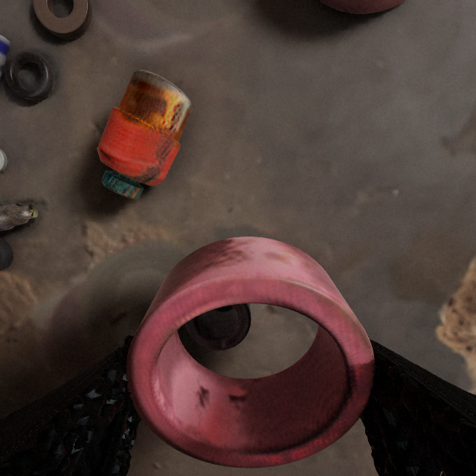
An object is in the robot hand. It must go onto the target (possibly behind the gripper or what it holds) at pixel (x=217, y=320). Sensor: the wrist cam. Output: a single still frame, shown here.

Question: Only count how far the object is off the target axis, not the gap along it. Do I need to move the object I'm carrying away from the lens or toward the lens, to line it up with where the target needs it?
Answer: I need to move it away from the lens.

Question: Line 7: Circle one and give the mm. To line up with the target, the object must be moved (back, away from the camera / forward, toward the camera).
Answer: Back, away from the camera, 4 mm

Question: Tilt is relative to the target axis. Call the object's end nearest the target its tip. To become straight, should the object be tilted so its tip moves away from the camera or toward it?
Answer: It should be tilted so its tip moves away from the camera.

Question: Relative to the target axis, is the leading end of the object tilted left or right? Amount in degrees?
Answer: Left, 1 degree
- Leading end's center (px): [247, 322]
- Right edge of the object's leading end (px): [338, 328]
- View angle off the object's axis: 37 degrees
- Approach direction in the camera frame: [0.01, -0.14, 0.99]
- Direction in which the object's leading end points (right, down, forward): [0.00, -0.33, 0.94]
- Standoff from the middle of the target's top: 9 mm
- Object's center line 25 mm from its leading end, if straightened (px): [248, 361]
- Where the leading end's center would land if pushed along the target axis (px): [246, 312]
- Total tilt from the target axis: 11 degrees
